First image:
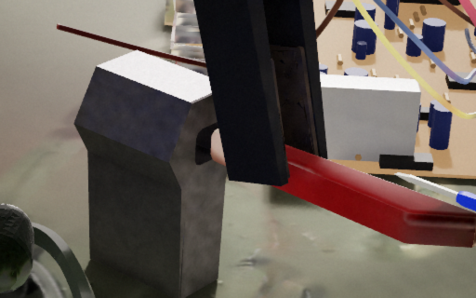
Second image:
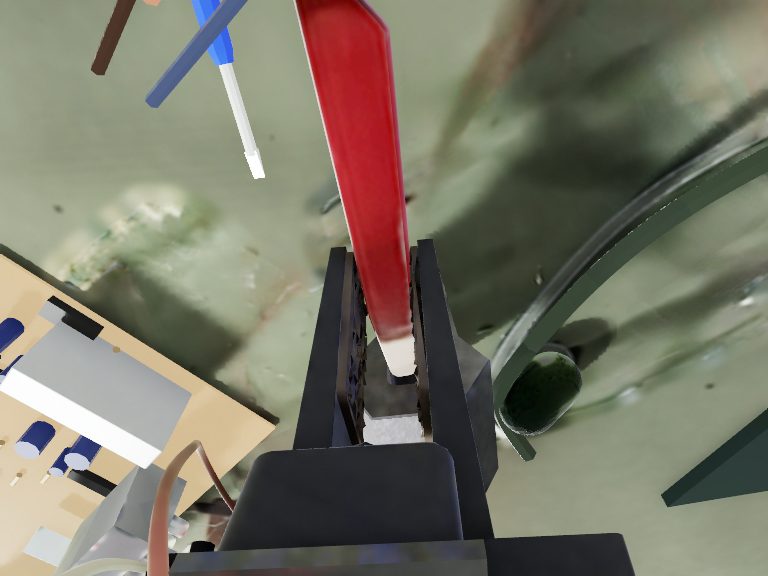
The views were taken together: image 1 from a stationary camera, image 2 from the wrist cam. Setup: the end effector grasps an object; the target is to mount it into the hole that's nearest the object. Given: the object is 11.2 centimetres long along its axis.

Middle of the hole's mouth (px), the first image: [208, 143]
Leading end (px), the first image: [215, 141]
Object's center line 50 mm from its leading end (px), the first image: [322, 182]
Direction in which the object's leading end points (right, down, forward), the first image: [-0.79, -0.30, 0.54]
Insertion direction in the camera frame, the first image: [-0.78, -0.31, 0.54]
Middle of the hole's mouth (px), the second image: [412, 367]
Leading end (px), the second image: [404, 365]
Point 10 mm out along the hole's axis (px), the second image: [408, 341]
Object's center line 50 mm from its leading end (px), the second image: [376, 214]
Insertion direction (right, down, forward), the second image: [0.16, 0.86, 0.49]
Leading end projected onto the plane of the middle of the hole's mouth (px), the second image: [405, 369]
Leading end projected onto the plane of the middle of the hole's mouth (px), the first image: [212, 140]
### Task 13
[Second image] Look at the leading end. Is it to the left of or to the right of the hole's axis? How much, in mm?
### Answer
Left, 2 mm
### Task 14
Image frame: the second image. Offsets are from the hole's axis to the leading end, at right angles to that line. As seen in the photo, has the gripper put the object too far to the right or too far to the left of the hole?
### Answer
It has put it too far to the left.
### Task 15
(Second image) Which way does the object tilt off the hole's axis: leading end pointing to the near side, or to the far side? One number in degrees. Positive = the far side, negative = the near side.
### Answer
+1
